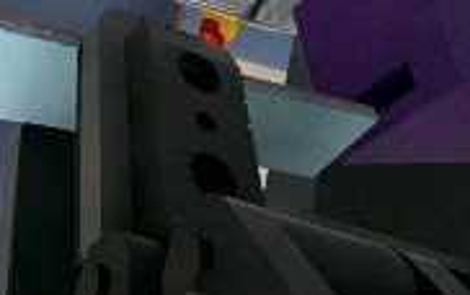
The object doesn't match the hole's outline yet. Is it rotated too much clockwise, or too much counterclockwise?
It's rotated too much counterclockwise.

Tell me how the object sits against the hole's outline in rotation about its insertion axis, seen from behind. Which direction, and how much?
Counterclockwise, 12 degrees

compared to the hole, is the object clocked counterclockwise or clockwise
counterclockwise

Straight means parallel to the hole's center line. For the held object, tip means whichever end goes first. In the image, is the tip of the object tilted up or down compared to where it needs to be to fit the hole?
down

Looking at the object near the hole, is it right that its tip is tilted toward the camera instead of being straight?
No

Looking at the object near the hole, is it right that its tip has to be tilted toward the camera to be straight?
Yes

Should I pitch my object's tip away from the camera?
No.

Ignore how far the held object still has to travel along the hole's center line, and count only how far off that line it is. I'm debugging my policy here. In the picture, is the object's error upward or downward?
Downward

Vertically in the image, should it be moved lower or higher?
Higher

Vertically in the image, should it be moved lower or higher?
Higher
